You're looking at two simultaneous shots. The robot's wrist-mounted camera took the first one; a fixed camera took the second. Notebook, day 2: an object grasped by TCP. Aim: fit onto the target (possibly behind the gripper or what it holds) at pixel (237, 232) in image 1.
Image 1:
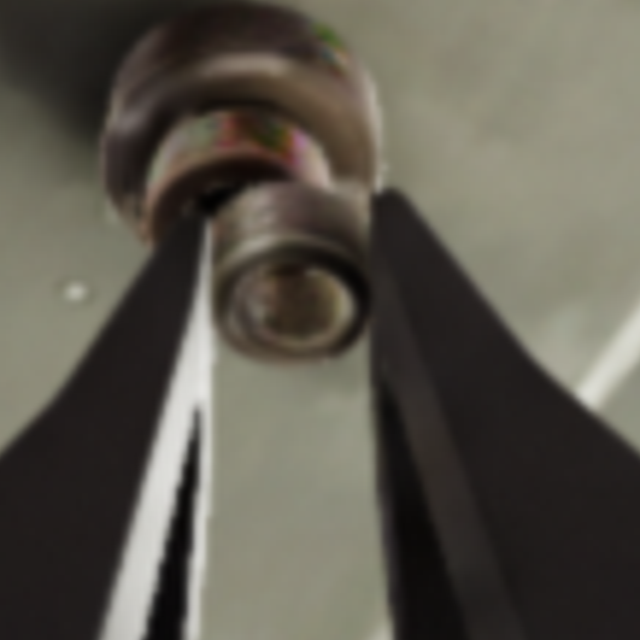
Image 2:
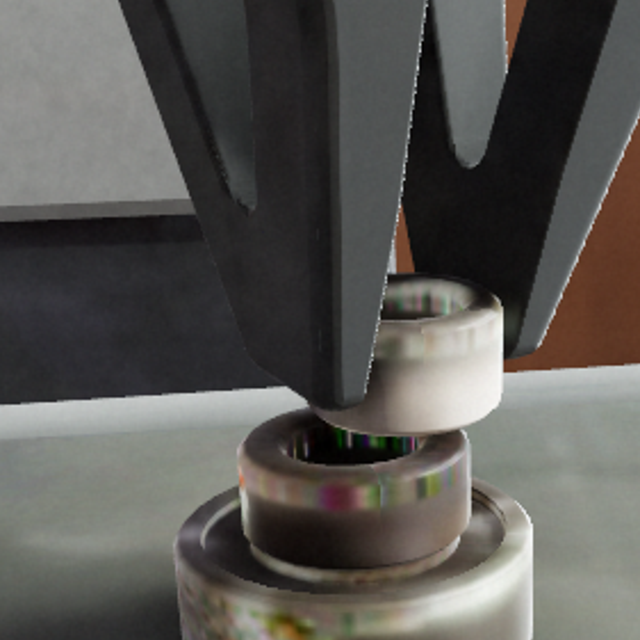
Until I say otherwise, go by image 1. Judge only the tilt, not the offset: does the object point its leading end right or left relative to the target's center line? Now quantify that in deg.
1 degree left
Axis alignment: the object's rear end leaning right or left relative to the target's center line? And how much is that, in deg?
1 degree right
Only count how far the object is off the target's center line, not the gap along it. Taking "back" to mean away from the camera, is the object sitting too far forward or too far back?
too far forward
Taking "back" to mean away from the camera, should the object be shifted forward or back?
back
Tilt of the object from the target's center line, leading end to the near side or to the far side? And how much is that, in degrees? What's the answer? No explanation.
1 degree to the near side
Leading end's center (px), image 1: (288, 240)
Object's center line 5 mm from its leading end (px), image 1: (289, 278)
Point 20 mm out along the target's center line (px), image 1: (228, 399)
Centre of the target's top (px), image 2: (352, 436)
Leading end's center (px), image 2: (403, 404)
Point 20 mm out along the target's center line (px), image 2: (339, 188)
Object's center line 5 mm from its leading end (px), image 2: (402, 346)
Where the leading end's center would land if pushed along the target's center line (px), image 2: (403, 422)
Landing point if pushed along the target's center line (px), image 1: (288, 229)
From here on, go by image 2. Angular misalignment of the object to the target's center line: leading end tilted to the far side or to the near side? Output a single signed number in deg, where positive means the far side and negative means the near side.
1
